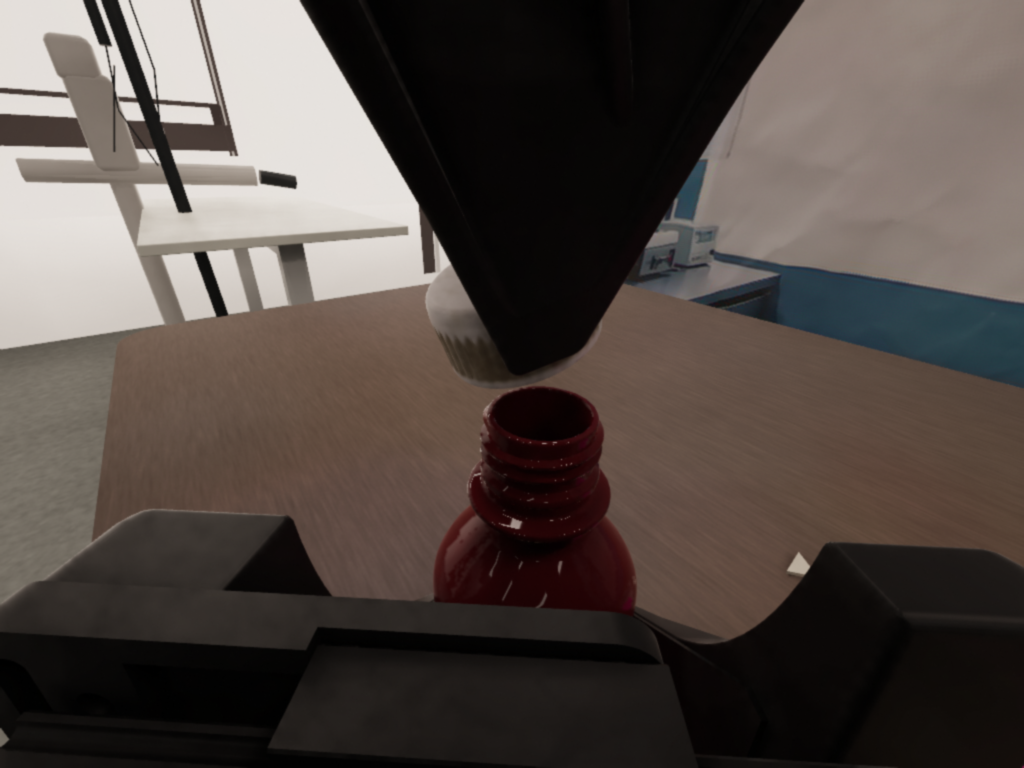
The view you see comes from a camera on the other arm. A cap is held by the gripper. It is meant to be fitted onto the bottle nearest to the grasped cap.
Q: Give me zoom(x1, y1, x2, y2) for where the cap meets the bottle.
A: zoom(370, 220, 670, 520)
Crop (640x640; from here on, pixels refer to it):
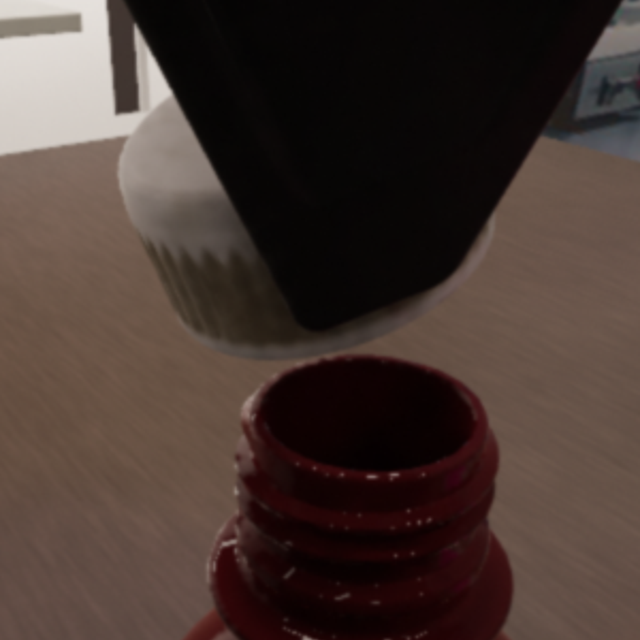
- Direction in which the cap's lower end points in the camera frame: [0.30, 0.74, 0.60]
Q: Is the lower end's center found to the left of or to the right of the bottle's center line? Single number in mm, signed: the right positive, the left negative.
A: -4
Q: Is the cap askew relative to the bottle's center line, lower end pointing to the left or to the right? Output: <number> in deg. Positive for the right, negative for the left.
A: 17
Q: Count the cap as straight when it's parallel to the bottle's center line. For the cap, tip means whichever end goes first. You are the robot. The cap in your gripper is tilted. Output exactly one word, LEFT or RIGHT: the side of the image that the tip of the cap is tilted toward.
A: RIGHT
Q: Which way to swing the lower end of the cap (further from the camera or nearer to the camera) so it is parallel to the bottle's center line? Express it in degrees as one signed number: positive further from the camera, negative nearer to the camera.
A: -13
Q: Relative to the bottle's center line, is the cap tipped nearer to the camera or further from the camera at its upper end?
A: Nearer
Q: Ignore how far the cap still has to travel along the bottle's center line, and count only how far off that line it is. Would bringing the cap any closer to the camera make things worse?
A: Yes
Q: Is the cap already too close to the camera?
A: Yes
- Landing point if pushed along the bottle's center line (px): (324, 412)
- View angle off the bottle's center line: 59 degrees
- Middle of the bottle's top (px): (368, 408)
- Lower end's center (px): (329, 250)
